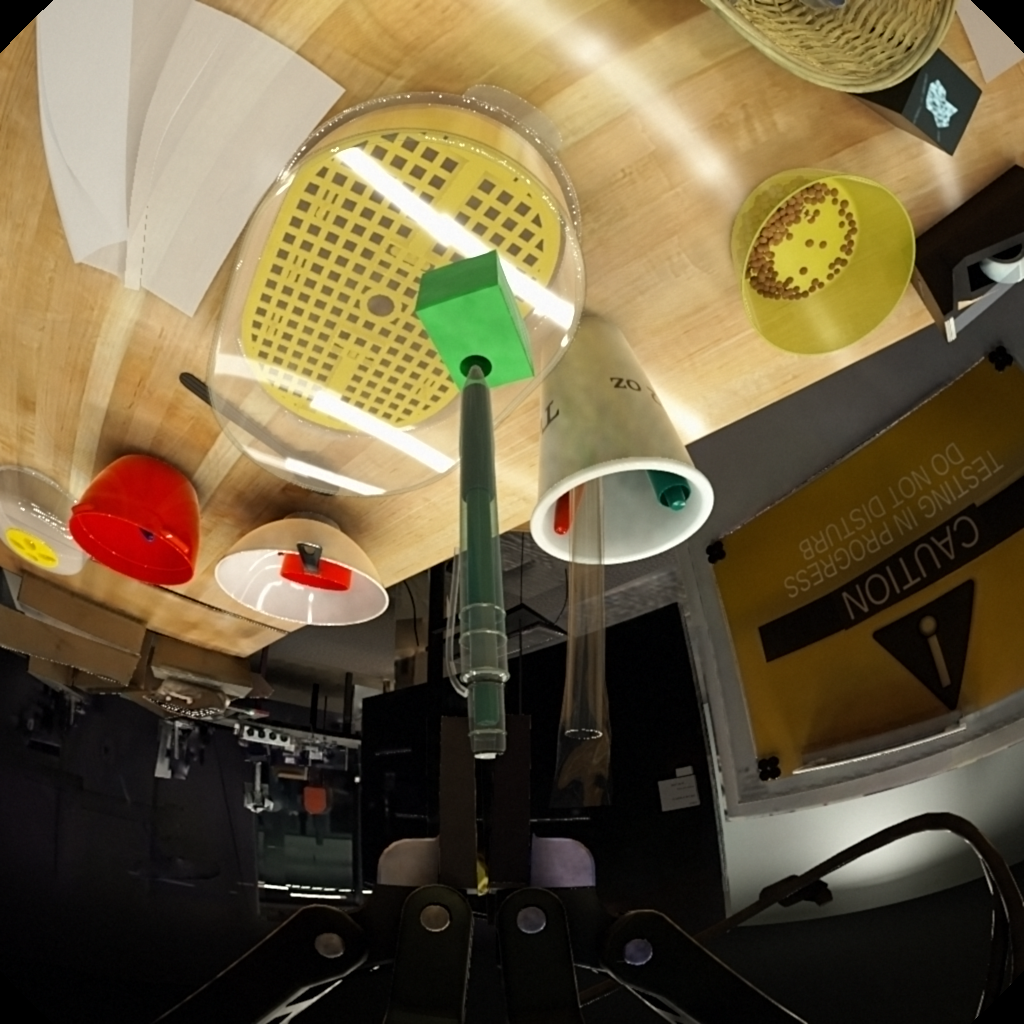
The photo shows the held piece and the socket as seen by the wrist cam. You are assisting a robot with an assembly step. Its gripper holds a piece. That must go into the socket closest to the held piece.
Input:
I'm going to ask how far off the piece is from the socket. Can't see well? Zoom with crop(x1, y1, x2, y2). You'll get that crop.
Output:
crop(360, 290, 550, 480)
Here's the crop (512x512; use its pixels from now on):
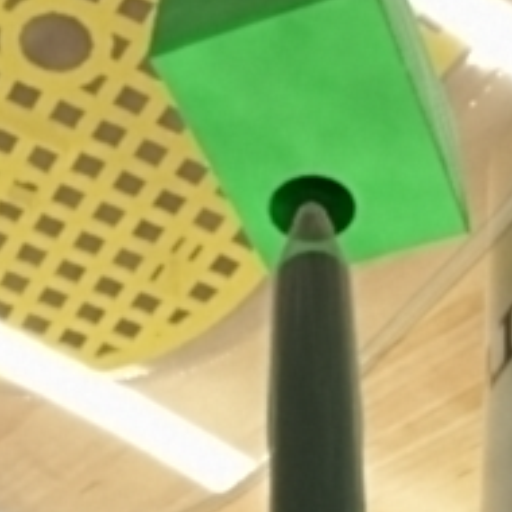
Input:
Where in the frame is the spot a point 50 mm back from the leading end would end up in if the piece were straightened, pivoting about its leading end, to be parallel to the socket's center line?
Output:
(311, 479)
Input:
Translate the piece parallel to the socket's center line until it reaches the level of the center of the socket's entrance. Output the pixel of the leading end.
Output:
(311, 166)
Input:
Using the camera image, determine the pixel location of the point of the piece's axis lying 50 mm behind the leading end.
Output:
(314, 441)
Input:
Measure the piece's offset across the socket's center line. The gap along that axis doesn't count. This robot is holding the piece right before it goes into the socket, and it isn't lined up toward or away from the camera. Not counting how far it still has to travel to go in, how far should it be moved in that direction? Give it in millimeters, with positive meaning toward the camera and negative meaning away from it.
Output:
-8.3 mm
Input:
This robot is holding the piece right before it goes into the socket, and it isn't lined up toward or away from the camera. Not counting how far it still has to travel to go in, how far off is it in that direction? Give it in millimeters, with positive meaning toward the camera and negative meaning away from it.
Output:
+8.3 mm
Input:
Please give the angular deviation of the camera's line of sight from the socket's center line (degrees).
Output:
39 degrees
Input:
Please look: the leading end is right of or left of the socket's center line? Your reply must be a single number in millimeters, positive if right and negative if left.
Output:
-0.1
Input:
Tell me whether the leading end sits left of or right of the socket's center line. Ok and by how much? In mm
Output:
Left, 0.1 mm
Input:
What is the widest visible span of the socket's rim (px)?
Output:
88 px
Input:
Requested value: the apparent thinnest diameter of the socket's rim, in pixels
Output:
67 px
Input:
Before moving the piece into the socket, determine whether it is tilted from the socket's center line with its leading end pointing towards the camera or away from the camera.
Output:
Away
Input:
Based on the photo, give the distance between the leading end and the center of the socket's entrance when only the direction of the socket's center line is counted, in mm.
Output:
10.0 mm
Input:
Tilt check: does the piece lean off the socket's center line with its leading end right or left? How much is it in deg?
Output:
0 degrees
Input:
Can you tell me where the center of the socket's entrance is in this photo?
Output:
(311, 209)
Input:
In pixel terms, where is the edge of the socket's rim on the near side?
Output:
(312, 174)
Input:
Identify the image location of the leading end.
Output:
(311, 208)
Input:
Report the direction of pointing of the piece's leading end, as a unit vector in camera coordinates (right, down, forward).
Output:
[-0.07, -0.76, 0.65]
